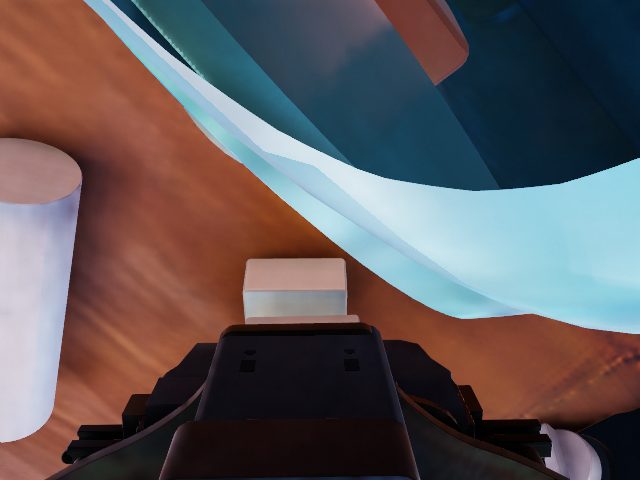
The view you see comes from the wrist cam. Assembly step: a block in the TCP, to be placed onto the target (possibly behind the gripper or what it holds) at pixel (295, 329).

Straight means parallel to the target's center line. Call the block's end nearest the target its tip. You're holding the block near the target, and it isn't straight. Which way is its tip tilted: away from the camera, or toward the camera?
away
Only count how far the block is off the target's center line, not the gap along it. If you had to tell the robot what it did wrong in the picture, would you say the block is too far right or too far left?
I'd say it's too far right.
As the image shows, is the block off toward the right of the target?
Yes
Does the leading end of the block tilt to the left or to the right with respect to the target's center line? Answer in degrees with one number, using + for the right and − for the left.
0
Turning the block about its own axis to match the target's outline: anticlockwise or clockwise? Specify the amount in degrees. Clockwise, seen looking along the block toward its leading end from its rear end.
1 degree clockwise
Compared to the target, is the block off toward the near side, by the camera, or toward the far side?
Toward the far side, 2.5 mm.
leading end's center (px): (303, 364)
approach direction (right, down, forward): [-0.01, -0.58, 0.81]
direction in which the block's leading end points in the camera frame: [-0.02, -0.24, 0.97]
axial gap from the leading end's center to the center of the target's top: 11.4 mm
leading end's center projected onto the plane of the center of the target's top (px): (304, 336)
